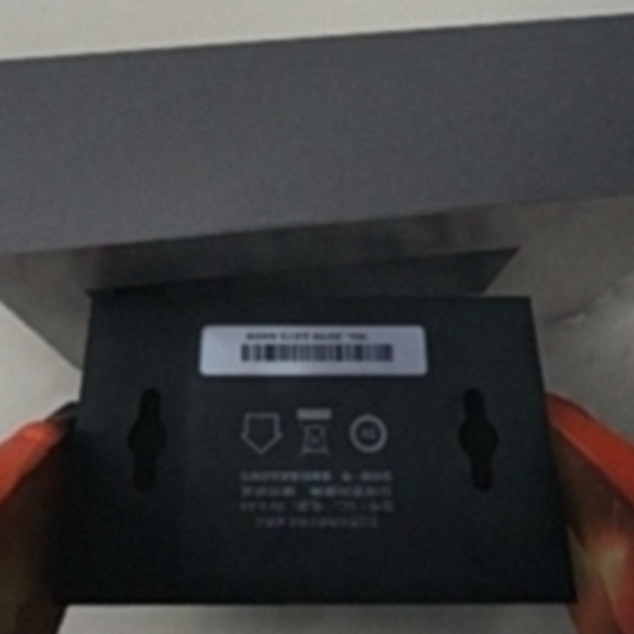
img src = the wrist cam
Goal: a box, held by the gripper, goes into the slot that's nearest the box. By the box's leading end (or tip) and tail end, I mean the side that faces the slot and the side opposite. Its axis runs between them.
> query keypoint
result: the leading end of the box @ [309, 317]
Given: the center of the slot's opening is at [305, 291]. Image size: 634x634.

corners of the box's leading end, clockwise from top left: [91, 295], [530, 296], [492, 335], [122, 334]
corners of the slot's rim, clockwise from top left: [83, 289], [521, 246], [483, 293], [114, 331]
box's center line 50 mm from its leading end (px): [313, 587]
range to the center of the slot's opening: 12.7 cm
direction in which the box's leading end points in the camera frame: [0.00, -0.93, 0.38]
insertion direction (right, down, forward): [-0.12, -0.92, 0.37]
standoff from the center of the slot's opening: 5.0 mm
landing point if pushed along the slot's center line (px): [306, 294]
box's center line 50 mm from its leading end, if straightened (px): [346, 585]
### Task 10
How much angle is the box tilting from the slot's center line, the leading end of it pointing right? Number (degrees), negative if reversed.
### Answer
+7
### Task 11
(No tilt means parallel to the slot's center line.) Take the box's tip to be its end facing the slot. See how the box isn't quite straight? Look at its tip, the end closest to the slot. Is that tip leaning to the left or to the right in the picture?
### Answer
Right
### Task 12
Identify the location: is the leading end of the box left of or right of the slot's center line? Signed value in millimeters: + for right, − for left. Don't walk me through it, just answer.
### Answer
+0.2
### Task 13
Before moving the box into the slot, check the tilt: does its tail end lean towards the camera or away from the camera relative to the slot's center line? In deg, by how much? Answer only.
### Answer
towards, 1 degree
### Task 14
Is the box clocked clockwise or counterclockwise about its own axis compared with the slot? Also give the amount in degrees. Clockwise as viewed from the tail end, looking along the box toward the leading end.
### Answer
counterclockwise, 1 degree
